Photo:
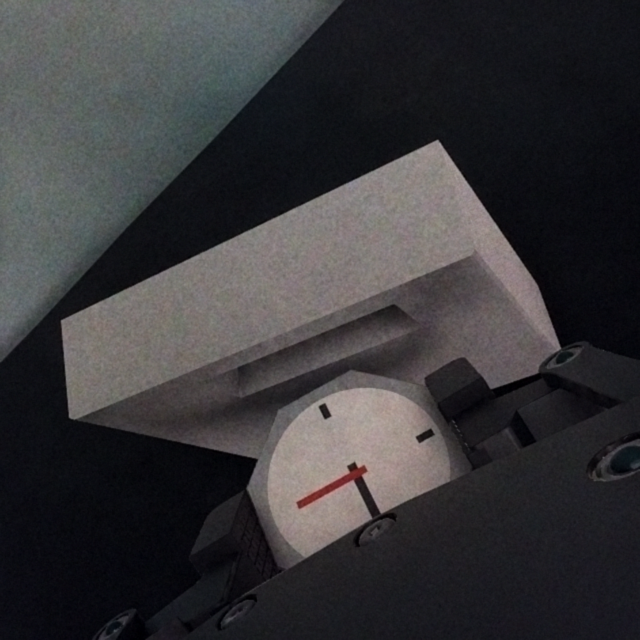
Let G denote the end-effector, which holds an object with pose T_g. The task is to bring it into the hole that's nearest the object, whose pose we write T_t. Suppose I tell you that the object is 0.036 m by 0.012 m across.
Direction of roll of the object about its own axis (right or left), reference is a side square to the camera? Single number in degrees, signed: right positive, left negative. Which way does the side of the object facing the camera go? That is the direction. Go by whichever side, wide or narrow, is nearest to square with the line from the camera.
-5
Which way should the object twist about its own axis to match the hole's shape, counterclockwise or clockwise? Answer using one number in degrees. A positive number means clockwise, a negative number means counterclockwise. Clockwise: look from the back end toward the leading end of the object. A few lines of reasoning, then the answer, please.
Across its leading end, its midline runs from (281, 425) to (366, 379)
Matched to the hole, that would run from (286, 429) to (362, 374)
So it's rolled about 13° clockwise
=> -13
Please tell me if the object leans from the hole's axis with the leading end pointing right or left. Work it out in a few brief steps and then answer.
Leading end at (323, 402)
20 mm back along its center line: (369, 495)
If it were straight, that would be at (348, 510)
The difference has a component of 24.0 px right
At about 5.82 px/mm, that's 24.0 / 5.82 = 4.1 mm
Its back end leans asin(4.1 / 20) = 12° that way, so its leading end points left
=> left
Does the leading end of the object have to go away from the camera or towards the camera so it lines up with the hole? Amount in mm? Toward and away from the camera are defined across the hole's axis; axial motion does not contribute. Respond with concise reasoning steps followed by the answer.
Leading end at (323, 402), hole at (310, 355)
Gap along the axis ≈ 5.1 mm
Pushed straight in, it lands at (318, 376)
Its miss has a component of 22.7 px away from the camera
Scale that way ≈ 1.89 px/mm
Offset = 22.7 / 1.89 = 12.0 mm
=> 12.0 mm towards
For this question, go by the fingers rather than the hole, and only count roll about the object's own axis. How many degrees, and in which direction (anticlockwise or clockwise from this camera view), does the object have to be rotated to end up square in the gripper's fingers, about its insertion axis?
5°, anticlockwise
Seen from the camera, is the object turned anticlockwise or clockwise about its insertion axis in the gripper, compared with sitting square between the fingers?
Clockwise
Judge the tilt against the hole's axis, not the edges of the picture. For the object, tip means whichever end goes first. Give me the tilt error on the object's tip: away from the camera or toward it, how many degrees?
Away from the camera, 13°
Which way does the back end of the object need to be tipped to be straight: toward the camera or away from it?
The back end needs to be tipped away from the camera.
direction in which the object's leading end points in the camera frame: [-0.39, -0.72, 0.57]
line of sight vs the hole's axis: 69 degrees
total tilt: 17 degrees
